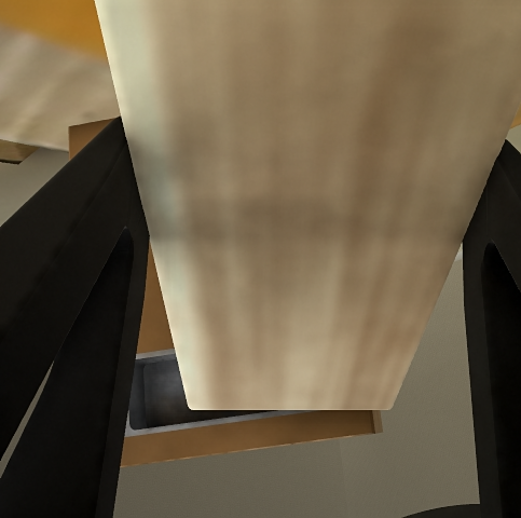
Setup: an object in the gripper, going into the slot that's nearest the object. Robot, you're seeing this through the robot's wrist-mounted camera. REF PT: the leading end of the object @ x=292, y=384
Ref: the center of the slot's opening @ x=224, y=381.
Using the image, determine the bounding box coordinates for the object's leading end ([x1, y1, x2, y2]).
[187, 357, 392, 412]
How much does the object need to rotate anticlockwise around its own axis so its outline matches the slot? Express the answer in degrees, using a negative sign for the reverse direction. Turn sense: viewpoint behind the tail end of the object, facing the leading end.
5
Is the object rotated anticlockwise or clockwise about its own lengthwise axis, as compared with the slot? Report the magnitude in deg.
5° clockwise
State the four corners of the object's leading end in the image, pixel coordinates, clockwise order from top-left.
x=193, y=357, x=388, y=358, x=392, y=411, x=187, y=412
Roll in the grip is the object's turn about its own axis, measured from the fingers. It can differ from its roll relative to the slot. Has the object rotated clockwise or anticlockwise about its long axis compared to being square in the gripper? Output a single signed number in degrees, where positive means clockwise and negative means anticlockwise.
-1
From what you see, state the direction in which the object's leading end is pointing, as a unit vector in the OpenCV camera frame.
[-0.11, 0.57, 0.81]
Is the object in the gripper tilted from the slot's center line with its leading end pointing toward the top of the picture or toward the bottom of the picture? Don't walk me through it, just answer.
Down
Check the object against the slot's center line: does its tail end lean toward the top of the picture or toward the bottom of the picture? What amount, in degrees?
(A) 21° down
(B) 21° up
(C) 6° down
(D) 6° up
B
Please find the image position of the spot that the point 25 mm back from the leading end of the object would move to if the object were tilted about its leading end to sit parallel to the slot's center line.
x=266, y=377
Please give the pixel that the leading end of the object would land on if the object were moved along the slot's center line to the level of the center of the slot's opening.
x=299, y=386
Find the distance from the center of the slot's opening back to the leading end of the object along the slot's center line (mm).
10
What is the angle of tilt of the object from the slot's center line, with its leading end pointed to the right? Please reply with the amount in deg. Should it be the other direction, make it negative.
-13
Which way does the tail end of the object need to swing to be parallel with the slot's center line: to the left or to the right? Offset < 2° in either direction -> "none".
Left
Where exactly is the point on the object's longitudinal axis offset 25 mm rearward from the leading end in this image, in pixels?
x=296, y=334
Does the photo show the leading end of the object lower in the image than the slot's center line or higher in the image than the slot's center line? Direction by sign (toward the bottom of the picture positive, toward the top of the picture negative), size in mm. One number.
1
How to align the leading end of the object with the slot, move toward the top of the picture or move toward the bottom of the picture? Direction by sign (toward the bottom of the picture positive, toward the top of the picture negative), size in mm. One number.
-1
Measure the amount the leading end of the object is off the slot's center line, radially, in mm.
20
